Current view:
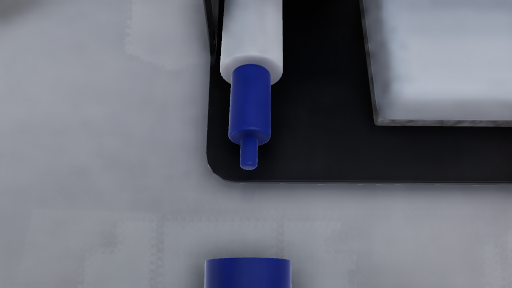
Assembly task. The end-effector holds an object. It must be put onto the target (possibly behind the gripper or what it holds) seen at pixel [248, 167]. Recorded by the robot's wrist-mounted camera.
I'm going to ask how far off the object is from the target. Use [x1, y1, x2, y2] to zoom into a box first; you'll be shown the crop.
[160, 88, 360, 288]
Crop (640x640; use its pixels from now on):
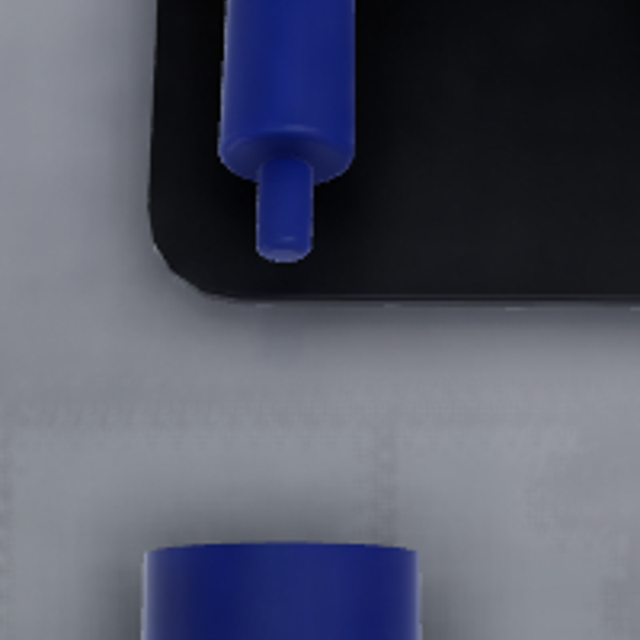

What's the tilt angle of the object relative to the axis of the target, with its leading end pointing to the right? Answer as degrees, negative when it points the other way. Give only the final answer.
0

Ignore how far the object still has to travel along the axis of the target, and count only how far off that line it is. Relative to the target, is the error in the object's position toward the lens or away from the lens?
Toward the lens

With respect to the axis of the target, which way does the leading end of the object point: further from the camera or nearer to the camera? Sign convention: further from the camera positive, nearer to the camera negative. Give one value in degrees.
-2
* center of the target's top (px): (283, 255)
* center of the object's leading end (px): (282, 555)
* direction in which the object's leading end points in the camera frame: [0.00, -0.93, 0.36]
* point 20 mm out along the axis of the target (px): (280, 516)

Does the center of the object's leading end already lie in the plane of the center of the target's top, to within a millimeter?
no
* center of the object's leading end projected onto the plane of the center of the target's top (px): (285, 241)
